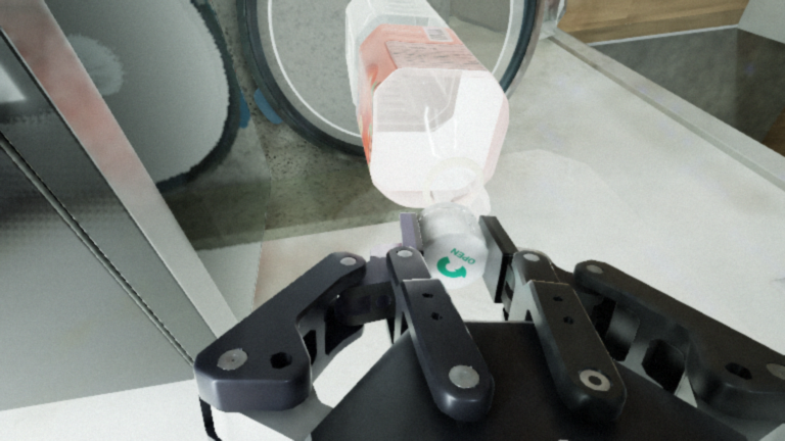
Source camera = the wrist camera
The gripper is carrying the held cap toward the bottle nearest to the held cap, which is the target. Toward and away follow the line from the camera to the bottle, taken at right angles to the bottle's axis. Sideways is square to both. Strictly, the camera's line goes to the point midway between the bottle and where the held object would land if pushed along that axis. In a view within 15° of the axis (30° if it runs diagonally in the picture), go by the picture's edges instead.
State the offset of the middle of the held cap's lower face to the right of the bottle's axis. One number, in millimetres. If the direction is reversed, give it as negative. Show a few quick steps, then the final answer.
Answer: Leading end at (443, 231), bottle at (465, 211)
Gap along the axis ≈ 9.6 mm
Pushed straight on, it lands at (438, 217)
Its miss has a component of 27.4 px left
Scale that way ≈ 2.13 px/mm
Offset = 27.4 / 2.13 = 12.9 mm
=> -12.9
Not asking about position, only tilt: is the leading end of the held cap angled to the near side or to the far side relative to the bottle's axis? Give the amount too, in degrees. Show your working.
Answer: If it were straight, the held cap would be seen about 46° from end-on
It's seen about 35° from end-on
Its tail end leans 46 - 35 = 11° to the near side, so its leading end points to the far side
=> Far side, 11 degrees
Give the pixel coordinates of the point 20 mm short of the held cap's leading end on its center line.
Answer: (449, 258)
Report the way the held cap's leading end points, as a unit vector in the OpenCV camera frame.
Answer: [-0.01, -0.53, 0.85]
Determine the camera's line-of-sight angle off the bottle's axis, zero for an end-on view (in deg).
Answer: 44 degrees
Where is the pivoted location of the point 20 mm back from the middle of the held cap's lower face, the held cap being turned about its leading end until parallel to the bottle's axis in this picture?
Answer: (455, 263)
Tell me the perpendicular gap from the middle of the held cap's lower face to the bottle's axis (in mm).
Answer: 13.1 mm
